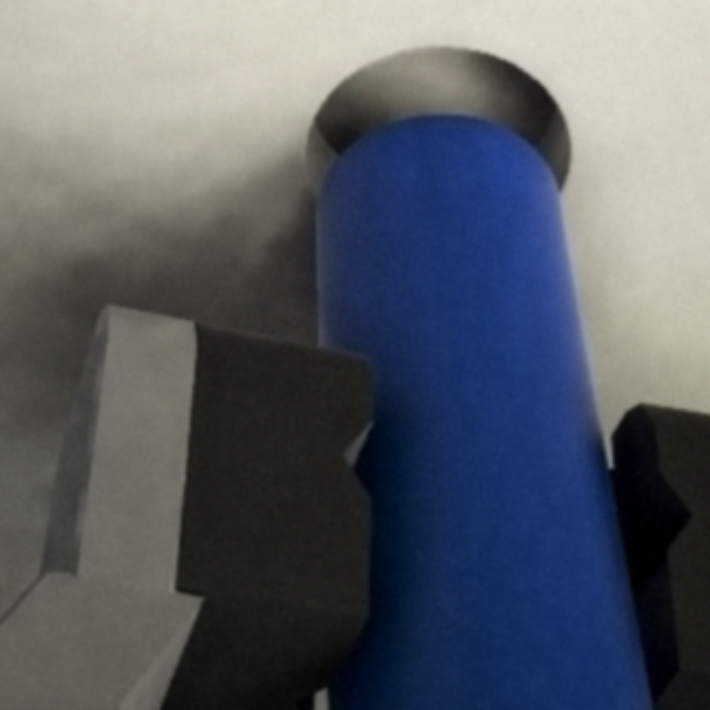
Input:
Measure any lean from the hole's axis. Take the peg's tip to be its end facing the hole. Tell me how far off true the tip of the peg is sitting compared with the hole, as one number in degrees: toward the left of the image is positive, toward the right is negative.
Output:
2°
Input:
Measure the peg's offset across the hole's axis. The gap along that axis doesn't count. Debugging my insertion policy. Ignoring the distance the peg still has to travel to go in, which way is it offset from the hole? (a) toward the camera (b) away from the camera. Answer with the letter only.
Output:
b
